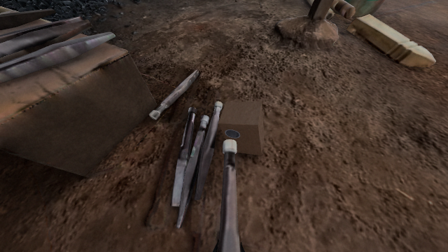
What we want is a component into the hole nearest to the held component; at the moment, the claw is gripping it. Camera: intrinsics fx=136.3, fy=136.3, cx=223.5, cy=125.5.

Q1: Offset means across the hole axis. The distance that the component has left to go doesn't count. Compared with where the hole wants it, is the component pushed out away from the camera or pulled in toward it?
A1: Pulled in
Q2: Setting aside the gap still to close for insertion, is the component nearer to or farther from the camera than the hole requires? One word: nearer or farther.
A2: nearer
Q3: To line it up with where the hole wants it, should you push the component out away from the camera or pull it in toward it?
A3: Push out
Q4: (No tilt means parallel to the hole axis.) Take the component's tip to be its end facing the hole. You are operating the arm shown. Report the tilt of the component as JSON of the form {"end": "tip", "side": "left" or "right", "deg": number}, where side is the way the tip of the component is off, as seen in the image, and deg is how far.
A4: {"end": "tip", "side": "left", "deg": 12}
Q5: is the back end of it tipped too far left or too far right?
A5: right
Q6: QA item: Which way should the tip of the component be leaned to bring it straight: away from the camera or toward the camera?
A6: The tip should be leaned 7° toward the camera.
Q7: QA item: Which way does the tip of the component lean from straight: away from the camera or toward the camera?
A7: The tip leans 7° away from the camera.
